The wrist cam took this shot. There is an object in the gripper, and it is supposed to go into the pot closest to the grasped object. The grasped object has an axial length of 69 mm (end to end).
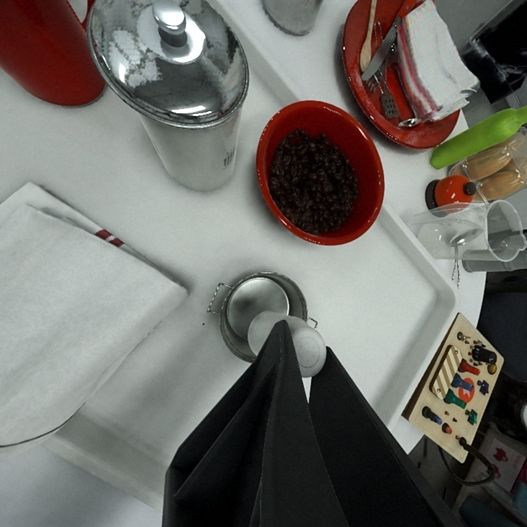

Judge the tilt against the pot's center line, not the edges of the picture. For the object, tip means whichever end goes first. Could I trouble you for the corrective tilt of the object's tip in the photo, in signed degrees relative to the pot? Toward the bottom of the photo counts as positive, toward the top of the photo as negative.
-12°
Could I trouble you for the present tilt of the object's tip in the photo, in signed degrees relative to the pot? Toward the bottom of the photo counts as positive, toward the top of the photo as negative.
+12°
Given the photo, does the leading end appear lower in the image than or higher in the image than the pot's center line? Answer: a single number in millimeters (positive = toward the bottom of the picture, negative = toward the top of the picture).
11.7
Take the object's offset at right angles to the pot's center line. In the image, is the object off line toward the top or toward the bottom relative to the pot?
Toward the bottom
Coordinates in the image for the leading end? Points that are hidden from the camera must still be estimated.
(270, 334)
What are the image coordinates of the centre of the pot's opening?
(267, 317)
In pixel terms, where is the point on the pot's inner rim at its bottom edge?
(267, 362)
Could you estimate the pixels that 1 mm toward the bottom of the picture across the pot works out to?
0.9
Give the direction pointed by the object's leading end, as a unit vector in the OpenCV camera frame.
[-0.28, 0.24, 0.93]
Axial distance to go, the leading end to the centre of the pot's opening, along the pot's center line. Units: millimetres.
Hard to tell from this far: about 2 to 21 mm. A closer look would help.
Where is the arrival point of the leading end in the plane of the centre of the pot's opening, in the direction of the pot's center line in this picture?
(265, 328)
